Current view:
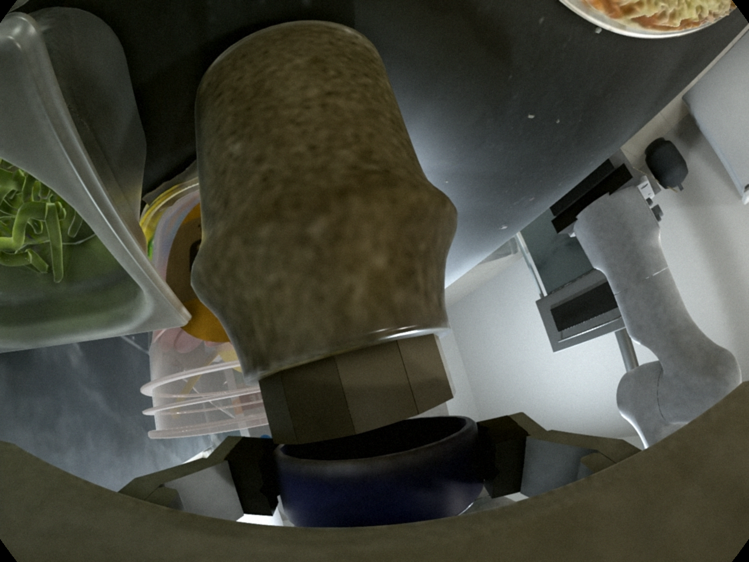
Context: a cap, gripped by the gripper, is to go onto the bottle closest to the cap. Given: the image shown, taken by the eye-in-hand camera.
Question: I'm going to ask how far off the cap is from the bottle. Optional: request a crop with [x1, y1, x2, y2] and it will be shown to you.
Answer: [200, 202, 560, 562]
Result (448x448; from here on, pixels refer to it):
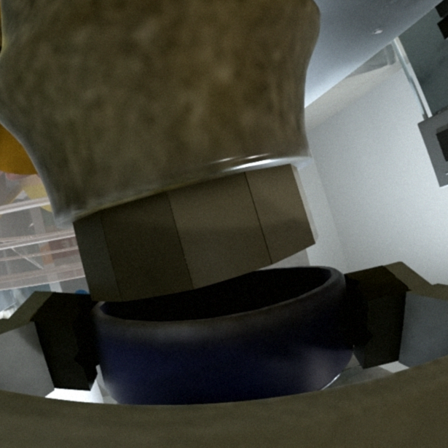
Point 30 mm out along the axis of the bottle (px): (243, 389)

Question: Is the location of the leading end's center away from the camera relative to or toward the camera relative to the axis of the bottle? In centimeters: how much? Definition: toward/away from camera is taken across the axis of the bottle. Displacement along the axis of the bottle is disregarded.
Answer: Unclear from this view: somewhere between 0.40 cm toward and 0.60 cm away. I'd look again from closer, or from another side.
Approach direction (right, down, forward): [-0.27, -0.91, 0.31]
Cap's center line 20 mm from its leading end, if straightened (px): (239, 368)
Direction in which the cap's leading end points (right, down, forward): [-0.15, -0.94, 0.31]

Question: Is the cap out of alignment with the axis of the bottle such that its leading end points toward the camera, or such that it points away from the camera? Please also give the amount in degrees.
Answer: Toward, 1°

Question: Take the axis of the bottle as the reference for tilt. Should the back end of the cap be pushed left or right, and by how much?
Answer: Right, 7°
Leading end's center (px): (216, 290)
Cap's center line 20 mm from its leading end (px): (229, 369)

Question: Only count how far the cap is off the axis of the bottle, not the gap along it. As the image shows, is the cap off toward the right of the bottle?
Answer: Yes

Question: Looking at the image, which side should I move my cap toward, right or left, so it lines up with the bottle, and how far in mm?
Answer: Left, 0.7 mm

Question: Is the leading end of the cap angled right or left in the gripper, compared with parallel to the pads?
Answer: Left
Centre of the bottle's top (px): (206, 269)
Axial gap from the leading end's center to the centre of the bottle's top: 0.57 cm
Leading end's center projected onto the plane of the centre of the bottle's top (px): (209, 267)
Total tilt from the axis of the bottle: 7°
